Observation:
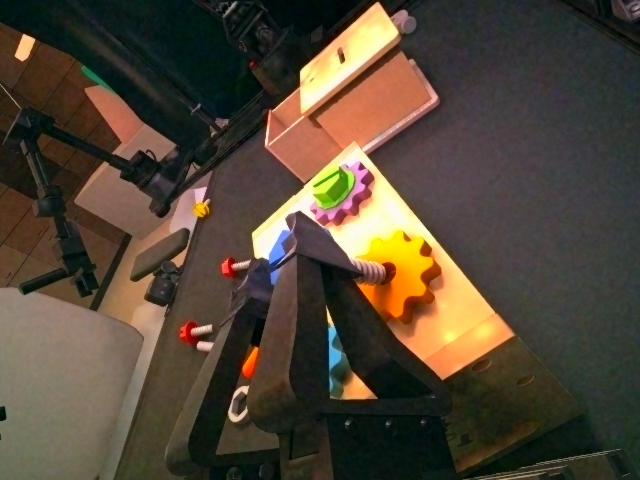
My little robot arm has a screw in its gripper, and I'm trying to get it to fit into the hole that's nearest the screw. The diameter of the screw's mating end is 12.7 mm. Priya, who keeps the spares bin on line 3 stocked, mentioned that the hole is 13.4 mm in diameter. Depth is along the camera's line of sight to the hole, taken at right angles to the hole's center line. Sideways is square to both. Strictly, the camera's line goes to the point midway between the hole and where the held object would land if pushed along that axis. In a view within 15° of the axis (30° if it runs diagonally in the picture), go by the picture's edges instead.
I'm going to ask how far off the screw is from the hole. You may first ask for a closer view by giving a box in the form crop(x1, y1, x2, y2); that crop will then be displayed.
crop(340, 230, 440, 330)
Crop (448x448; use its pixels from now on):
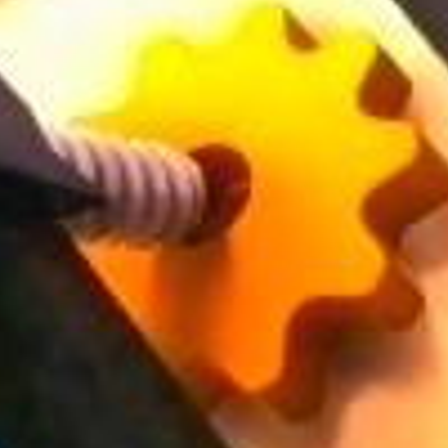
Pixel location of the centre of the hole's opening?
(200, 194)
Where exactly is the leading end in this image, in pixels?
(171, 196)
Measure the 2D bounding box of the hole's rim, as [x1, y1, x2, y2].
[152, 143, 251, 246]
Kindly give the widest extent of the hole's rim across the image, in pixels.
115 px
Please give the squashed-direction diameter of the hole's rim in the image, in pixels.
85 px
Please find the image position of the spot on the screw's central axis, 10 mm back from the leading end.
(113, 186)
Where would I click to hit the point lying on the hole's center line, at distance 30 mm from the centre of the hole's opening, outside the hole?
(52, 63)
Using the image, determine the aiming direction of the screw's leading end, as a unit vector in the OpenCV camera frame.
[0.75, 0.17, 0.64]
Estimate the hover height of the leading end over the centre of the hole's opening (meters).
0.0039 m
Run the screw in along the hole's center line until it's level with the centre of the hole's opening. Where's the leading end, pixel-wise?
(189, 211)
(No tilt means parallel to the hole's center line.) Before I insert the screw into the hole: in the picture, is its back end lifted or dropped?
Dropped
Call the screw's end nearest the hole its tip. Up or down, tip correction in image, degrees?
Down 19.9°
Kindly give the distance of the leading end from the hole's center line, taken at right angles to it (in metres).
0.0024 m
